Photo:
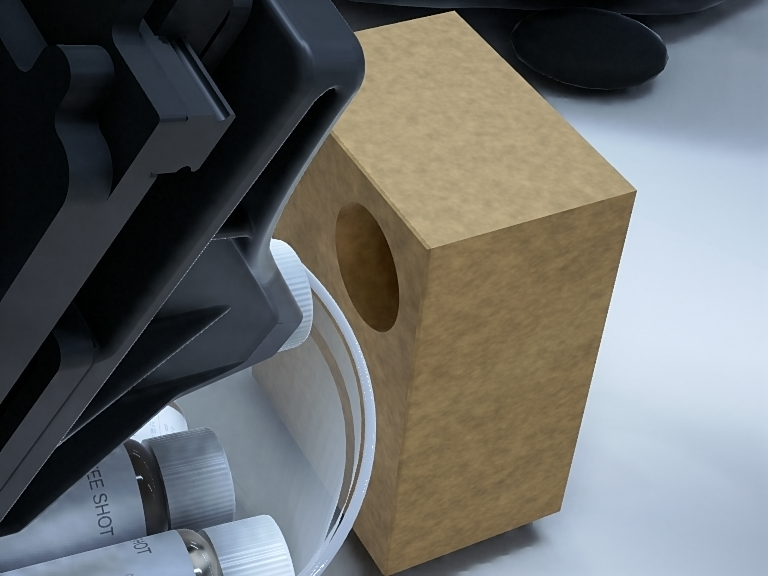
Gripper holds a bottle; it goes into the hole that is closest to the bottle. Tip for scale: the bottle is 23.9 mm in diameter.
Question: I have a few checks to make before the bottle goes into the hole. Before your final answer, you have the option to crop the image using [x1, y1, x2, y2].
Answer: [160, 130, 430, 400]
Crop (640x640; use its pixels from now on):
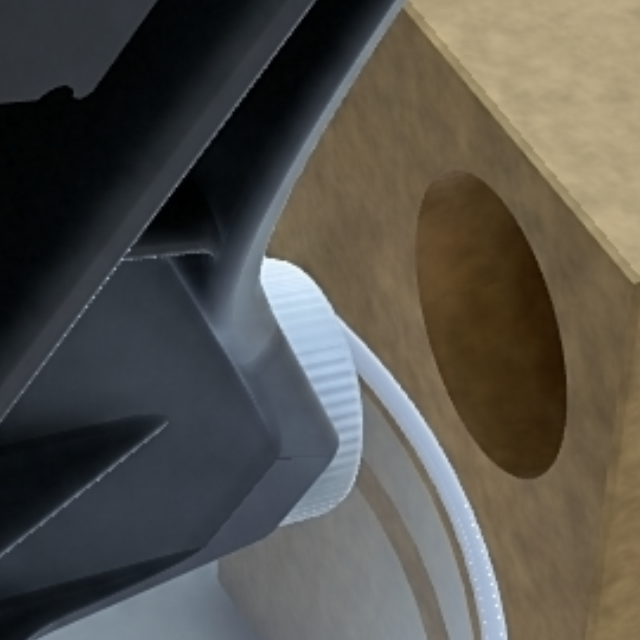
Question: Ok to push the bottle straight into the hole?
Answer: No. Tilt the bottle's tail end 3 deg toward the bottom of the picture and 7 deg away from the viewer, pivoting on its leading end. Move the bottle 2 mm toward the viewer. Then push it straight in.
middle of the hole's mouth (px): [488, 325]
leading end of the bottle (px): [300, 384]
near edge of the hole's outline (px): [553, 306]
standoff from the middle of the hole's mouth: 17 mm
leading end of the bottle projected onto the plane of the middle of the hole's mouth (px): [482, 333]
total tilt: 7 deg
